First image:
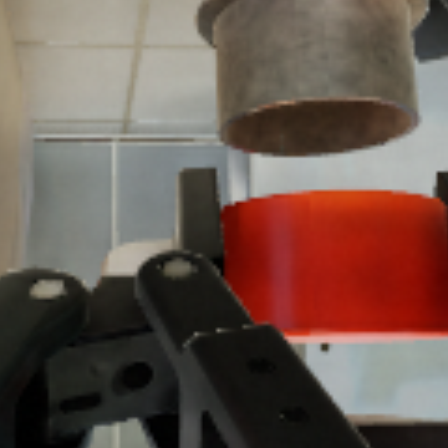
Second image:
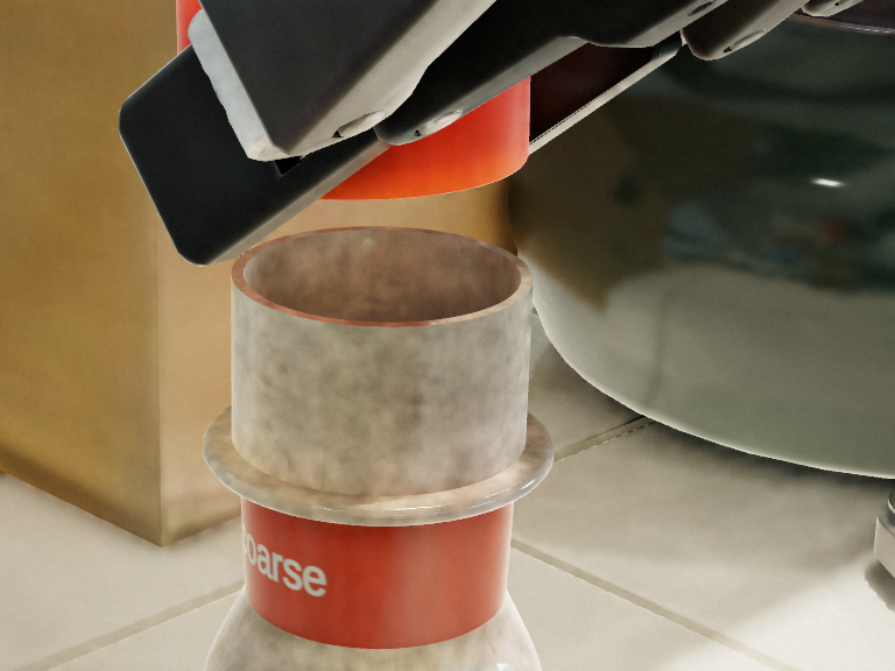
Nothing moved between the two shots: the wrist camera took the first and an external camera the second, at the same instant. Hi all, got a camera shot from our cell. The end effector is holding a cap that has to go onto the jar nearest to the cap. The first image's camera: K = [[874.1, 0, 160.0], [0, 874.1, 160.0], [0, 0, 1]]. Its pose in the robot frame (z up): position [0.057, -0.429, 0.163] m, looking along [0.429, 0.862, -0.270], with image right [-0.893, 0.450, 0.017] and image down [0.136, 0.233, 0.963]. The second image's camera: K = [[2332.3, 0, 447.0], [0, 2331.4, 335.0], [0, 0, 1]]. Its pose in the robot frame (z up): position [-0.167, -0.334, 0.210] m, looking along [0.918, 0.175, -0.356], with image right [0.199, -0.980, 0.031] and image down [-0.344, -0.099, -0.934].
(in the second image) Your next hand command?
Shift the cap 3.7 mm to the right and 1.1 mm nearer to the camera. Then push it straight on.
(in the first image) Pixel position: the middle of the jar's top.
(317,130)
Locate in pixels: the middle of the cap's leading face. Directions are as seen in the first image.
(327,211)
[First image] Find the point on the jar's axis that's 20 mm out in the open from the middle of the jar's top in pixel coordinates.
(324,234)
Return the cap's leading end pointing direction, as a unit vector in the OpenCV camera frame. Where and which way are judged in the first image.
[-0.01, -0.97, 0.24]
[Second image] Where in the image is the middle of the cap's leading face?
(355,154)
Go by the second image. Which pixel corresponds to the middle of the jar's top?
(382,273)
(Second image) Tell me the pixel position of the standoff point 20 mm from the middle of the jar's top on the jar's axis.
(385,118)
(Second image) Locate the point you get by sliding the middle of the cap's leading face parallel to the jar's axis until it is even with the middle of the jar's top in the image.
(353,269)
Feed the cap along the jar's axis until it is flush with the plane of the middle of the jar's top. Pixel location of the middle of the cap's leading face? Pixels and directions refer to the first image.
(321,135)
